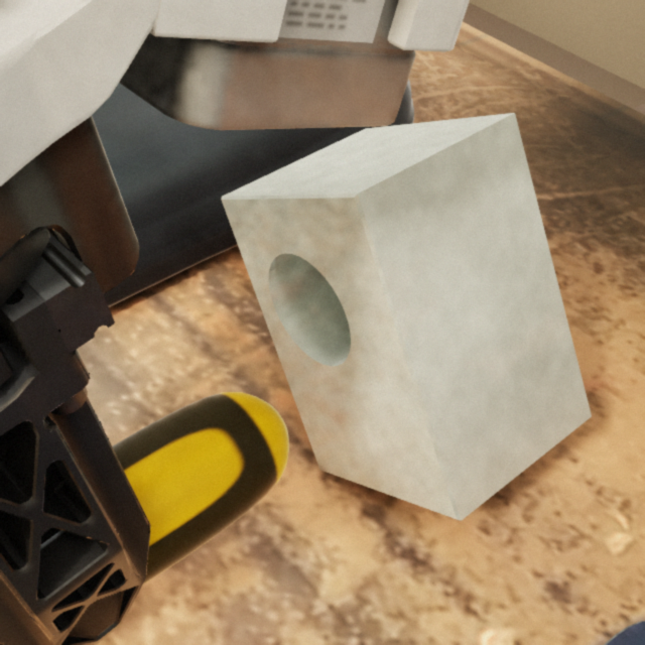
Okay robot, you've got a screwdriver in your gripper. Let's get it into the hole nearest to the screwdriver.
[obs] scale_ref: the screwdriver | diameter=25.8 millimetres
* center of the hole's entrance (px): (308, 310)
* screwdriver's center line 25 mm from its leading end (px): (179, 481)
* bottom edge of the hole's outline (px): (340, 364)
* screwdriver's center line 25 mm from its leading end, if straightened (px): (180, 481)

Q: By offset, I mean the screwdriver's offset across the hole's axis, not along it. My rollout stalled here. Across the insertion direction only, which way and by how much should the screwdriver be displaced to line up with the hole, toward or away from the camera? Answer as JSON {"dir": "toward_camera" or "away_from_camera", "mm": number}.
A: {"dir": "toward_camera", "mm": 8.9}

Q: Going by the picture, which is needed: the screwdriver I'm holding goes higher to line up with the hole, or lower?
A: higher
